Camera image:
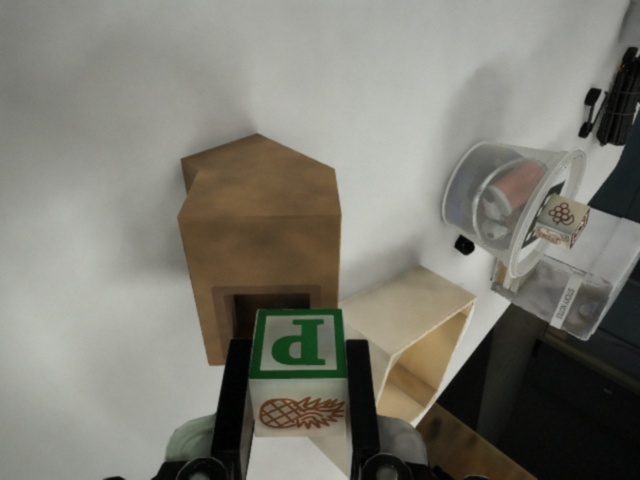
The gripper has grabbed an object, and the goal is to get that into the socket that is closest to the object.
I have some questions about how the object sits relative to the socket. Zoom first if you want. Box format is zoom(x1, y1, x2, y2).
zoom(160, 180, 450, 470)
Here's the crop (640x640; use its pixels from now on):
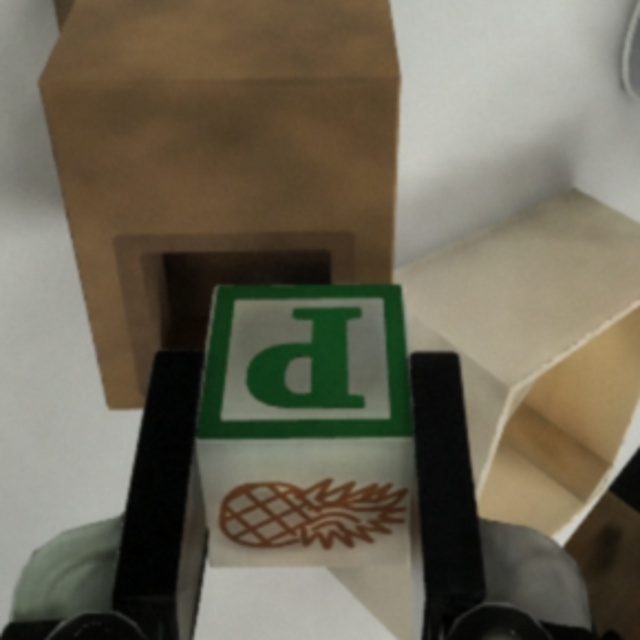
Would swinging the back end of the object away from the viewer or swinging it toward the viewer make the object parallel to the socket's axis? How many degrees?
0 deg
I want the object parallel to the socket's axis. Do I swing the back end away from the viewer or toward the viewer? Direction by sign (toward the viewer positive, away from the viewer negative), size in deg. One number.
0
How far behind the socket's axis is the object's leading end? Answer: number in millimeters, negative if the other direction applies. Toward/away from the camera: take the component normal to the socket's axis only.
-11
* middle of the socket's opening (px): (241, 319)
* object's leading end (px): (311, 347)
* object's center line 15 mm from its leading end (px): (309, 423)
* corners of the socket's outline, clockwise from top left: (138, 253), (331, 249), (332, 379), (159, 383)
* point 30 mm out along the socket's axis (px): (229, 458)
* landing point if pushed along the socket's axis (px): (311, 276)
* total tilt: 1 deg
